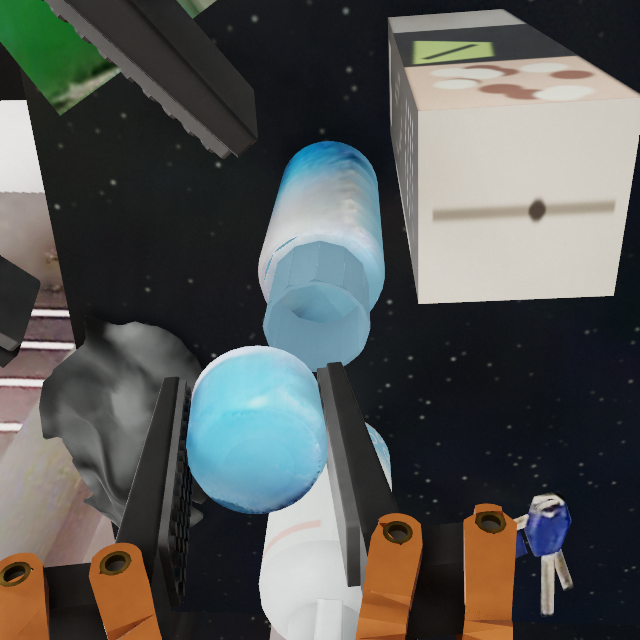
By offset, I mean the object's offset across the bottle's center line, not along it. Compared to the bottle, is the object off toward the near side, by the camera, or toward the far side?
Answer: Toward the far side, 19.7 mm.

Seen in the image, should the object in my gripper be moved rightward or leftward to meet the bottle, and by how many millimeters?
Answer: Rightward, 14.3 mm

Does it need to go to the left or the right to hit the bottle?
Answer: right

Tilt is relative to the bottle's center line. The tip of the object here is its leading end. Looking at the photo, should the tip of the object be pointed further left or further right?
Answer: It should be pointed further right.

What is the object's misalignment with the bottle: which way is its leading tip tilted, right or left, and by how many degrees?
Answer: Left, 7 degrees

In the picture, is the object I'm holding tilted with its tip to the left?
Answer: Yes

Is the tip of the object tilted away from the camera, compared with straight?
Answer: Yes

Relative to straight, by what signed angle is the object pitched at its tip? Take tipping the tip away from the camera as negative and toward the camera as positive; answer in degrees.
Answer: -8°

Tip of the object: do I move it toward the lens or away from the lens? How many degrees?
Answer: Toward the lens, 8°
